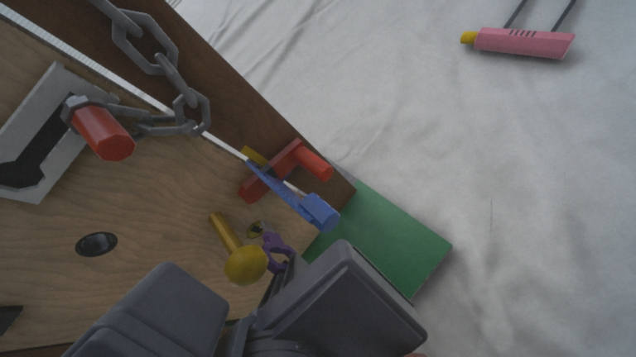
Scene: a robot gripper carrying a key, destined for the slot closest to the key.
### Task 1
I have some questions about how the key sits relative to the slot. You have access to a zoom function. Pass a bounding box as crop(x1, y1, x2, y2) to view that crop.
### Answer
crop(210, 180, 310, 280)
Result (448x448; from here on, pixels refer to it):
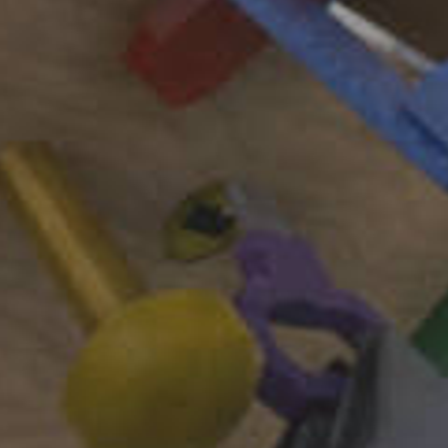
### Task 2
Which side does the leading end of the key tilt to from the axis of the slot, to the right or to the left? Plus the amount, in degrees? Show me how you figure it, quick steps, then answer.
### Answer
Leading end at (243, 184)
30 mm back along its center line: (302, 311)
If it were straight, that would be at (335, 292)
The difference has a component of 38.0 px to the left
At about 6.2 px/mm, that's 38.0 / 6.2 = 6.1 mm
Its tail end leans asin(6.1 / 30) = 12° that way, so its leading end points to the right
Answer: 12° right
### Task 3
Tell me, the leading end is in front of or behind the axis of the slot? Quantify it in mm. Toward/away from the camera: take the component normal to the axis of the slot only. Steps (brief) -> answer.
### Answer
Leading end at (243, 184), slot at (208, 221)
Gap along the axis ≈ 3.0 mm
Pushed straight in, it lands at (235, 174)
Its miss has a component of 19.6 px toward the viewer
Scale that way ≈ 3.2 px/mm
Offset = 19.6 / 3.2 = 6.1 mm
Answer: 6.1 mm in front
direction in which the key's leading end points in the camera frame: [-0.47, -0.60, 0.65]
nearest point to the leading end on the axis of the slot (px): (216, 231)
